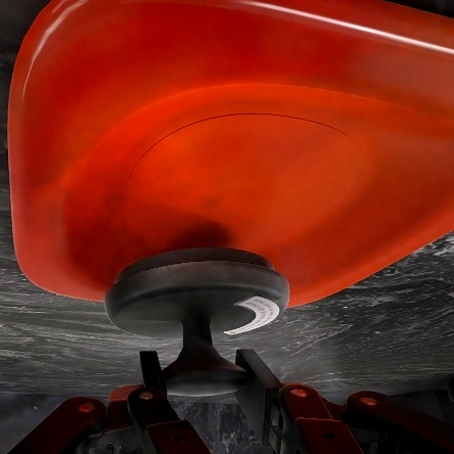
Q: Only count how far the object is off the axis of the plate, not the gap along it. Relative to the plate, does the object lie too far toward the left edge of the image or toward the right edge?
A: It lies too far toward the left edge.
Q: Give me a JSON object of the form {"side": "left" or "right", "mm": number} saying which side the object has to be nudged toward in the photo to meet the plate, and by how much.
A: {"side": "right", "mm": 17.9}
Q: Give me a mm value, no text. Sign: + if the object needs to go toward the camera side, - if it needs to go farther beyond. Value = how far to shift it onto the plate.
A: 32.8
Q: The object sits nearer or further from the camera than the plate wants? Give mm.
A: Further, 32.8 mm.
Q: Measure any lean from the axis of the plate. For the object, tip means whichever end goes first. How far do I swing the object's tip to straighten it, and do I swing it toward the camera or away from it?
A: 2°, away from the camera
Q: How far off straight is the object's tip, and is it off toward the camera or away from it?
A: 2°, toward the camera
